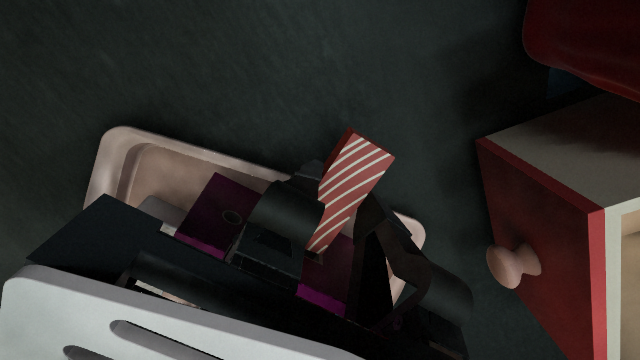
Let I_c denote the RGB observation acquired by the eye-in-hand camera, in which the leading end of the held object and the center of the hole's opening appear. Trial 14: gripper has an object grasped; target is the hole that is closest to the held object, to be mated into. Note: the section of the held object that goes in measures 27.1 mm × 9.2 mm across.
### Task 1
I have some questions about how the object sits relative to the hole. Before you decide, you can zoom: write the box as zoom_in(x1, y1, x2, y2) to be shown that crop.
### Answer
zoom_in(230, 110, 420, 300)
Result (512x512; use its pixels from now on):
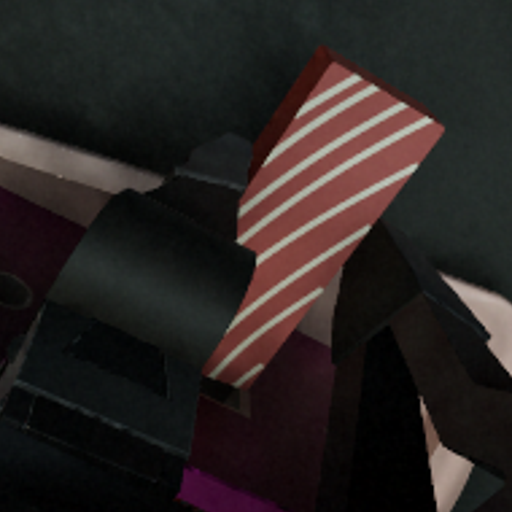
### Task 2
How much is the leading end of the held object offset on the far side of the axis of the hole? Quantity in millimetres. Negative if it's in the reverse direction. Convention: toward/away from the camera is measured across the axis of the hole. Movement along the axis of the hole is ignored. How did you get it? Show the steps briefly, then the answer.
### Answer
Leading end at (190,358), hole at (184,371)
Gap along the axis ≈ 3.0 mm
Pushed straight in, it lands at (183,368)
Its miss has a component of 2.0 px to the far side
Scale that way ≈ 2.51 px/mm
Offset = 2.0 / 2.51 = 0.8 mm
Answer: 0.8
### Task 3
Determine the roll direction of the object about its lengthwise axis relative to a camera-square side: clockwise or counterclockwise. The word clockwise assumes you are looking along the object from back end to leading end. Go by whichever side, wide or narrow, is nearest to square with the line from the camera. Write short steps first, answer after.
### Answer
Across its leading end, its midline runs from (135,337) to (242,377)
Square to the camera, that would run from (140,321) to (241,395)
So it's rolled about 28° counterclockwise
Answer: Counterclockwise
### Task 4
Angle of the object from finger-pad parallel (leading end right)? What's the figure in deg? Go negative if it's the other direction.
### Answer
0
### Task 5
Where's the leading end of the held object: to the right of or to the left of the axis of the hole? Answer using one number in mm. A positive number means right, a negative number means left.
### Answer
-0.4
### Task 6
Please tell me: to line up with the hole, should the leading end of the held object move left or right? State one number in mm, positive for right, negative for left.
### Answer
0.4
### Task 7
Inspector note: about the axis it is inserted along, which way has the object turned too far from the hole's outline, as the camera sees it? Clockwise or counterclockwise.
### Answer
counterclockwise
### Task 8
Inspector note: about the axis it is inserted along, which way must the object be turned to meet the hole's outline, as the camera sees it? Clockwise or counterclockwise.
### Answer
clockwise
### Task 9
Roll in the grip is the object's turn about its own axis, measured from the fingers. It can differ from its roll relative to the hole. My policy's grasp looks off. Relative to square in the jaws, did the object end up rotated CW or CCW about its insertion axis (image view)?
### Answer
CCW
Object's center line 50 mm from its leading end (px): (318,179)
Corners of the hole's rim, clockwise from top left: (129,331), (239,382), (240,411), (124,358)
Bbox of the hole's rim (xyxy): [124, 331, 240, 411]
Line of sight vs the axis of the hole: 58°
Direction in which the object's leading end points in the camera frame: [-0.52, 0.77, 0.36]
